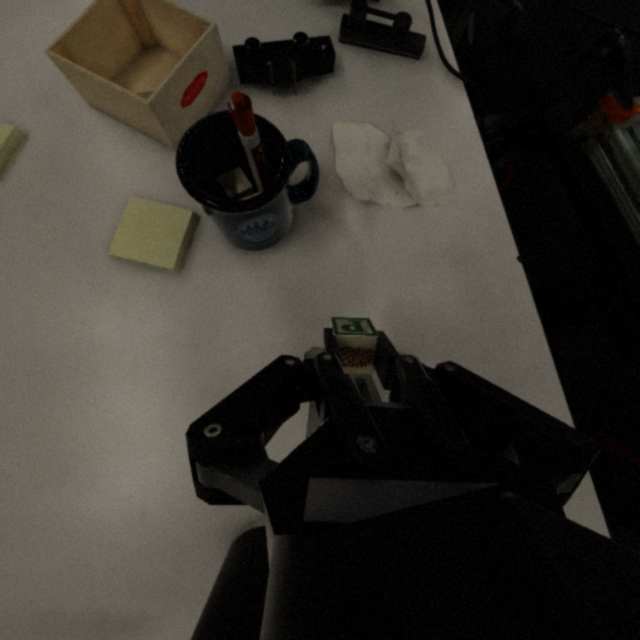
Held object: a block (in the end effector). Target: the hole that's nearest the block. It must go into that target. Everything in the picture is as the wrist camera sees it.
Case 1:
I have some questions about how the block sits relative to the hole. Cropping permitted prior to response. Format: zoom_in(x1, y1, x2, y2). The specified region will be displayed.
zoom_in(280, 290, 410, 420)
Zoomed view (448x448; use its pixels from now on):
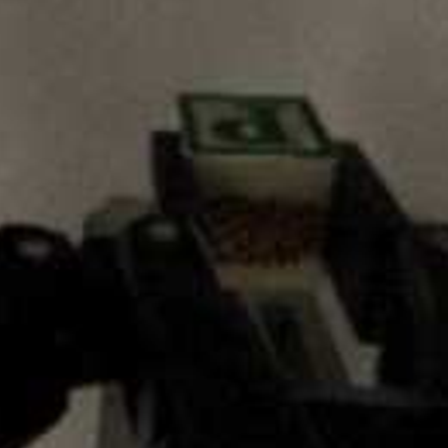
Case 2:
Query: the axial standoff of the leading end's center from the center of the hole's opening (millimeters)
20.9
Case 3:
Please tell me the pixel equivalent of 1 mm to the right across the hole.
4.7
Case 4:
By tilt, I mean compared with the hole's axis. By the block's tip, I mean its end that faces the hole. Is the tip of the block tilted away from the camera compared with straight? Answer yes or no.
yes
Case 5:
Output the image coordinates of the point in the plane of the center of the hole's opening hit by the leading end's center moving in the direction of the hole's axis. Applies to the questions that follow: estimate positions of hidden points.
(226, 336)
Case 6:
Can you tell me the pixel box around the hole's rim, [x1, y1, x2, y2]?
[149, 294, 321, 391]
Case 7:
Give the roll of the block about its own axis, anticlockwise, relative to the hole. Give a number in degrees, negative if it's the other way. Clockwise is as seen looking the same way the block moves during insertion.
1
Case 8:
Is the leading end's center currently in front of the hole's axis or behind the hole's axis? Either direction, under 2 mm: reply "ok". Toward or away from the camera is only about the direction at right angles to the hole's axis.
ok
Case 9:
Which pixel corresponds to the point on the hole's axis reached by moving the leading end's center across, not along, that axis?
(240, 252)
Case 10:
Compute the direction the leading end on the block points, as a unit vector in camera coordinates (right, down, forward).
[-0.05, 0.92, 0.39]
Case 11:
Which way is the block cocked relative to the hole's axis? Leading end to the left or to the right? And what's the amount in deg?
1° right
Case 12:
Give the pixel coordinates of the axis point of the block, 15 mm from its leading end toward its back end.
(245, 187)
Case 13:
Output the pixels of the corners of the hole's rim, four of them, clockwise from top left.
(149, 294), (290, 304), (321, 391), (154, 380)
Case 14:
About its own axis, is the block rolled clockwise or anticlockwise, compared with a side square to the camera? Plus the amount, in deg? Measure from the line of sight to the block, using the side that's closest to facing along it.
11° anticlockwise
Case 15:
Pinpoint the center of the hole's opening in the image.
(228, 339)
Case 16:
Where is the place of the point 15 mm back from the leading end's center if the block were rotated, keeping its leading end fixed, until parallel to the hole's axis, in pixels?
(247, 184)
